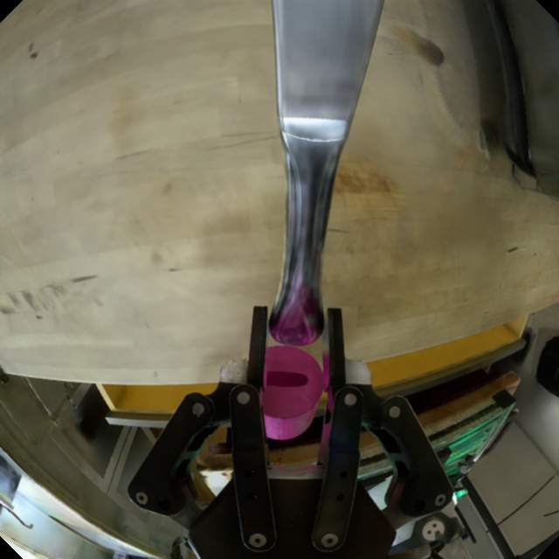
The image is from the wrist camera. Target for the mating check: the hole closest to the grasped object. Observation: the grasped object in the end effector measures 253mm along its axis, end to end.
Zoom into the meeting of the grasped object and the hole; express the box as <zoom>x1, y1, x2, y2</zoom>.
<zoom>160, 220, 420, 480</zoom>
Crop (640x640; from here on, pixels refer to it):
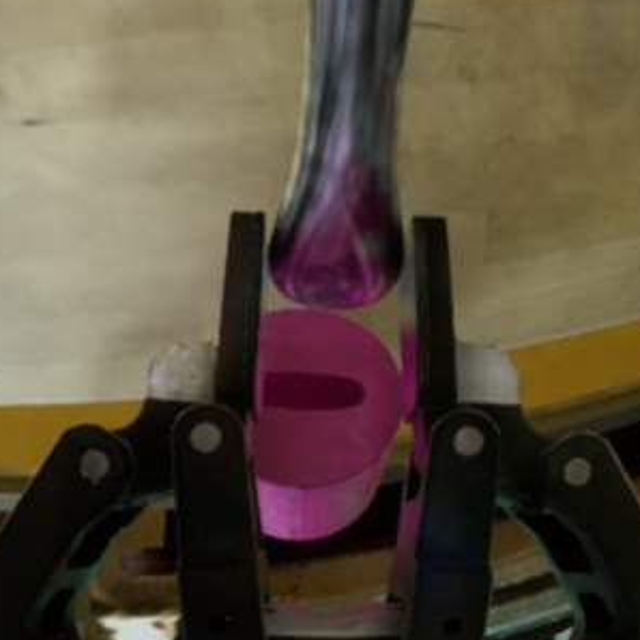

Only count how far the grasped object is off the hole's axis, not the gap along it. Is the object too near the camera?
No

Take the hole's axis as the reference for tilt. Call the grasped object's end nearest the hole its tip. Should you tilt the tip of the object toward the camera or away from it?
toward

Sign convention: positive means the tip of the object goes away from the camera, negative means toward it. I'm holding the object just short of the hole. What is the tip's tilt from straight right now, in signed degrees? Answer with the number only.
14.5
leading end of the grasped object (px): (330, 301)
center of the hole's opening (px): (301, 391)
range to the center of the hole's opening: 16.5 cm
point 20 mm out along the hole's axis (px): (302, 351)
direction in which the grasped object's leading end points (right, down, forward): [0.01, 0.56, 0.83]
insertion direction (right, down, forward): [-0.01, 0.75, 0.66]
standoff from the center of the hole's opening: 21.4 mm
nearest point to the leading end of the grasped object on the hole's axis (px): (302, 348)
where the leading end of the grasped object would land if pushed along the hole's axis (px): (326, 347)
